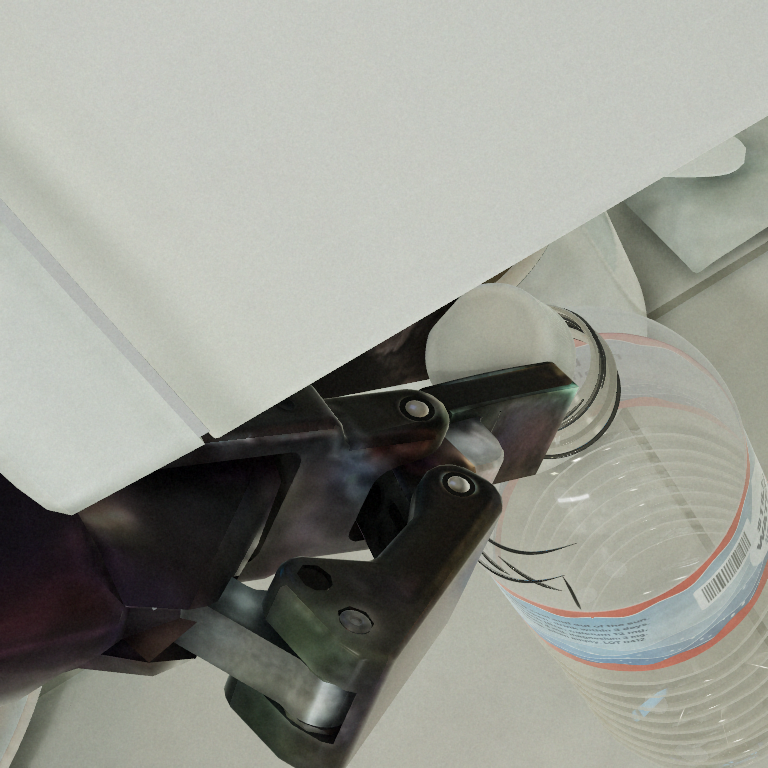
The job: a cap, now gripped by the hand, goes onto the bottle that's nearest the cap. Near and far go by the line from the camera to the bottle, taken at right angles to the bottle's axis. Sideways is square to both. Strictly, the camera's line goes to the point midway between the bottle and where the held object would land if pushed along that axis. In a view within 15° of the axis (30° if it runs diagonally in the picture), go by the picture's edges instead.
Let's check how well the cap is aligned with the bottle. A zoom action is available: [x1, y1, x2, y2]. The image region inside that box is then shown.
[360, 230, 630, 500]
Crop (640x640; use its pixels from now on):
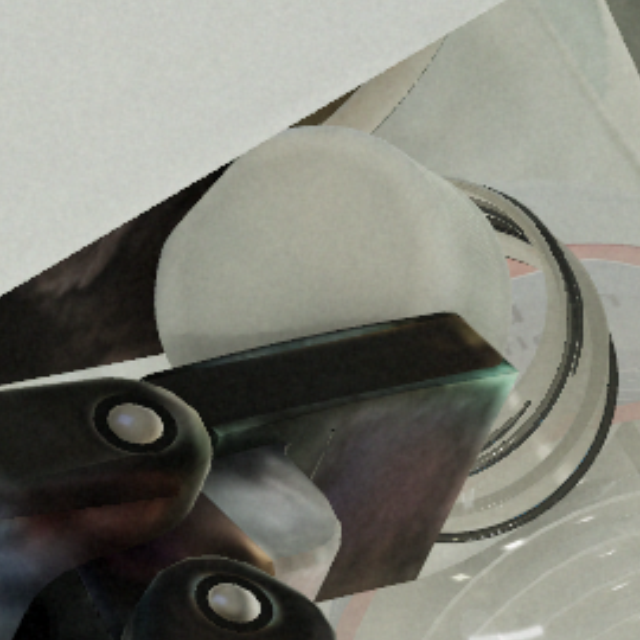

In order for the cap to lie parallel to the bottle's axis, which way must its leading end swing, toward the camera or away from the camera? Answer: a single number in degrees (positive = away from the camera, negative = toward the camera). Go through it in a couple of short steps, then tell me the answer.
Leading end at [361, 321]
10 mm back along its center line: [311, 286]
If it were straight, that would be at [330, 271]
The difference has a component of 1.5 px toward the camera
At about 11.44 px/mm, that's 1.5 / 11.44 = 0.1 mm
Its rear end leans asin(0.1 / 10) = 1° that way, so its leading end points away from the camera
Final answer: -1

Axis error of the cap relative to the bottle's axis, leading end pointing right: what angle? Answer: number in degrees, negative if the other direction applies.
11

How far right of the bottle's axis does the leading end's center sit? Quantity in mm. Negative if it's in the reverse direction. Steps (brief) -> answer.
Leading end at [361, 321], bottle at [411, 311]
Gap along the axis ≈ 2.9 mm
Pushed straight on, it lands at [369, 334]
Its miss has a component of 47.8 px left
Scale that way ≈ 12.62 px/mm
Offset = 47.8 / 12.62 = 3.8 mm
Final answer: -3.8

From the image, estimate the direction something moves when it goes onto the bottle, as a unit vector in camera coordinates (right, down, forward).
[0.27, 0.38, 0.88]

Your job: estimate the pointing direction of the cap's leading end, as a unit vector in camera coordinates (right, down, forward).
[0.42, 0.27, 0.87]

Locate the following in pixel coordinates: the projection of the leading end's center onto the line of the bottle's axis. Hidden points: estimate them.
[402, 297]
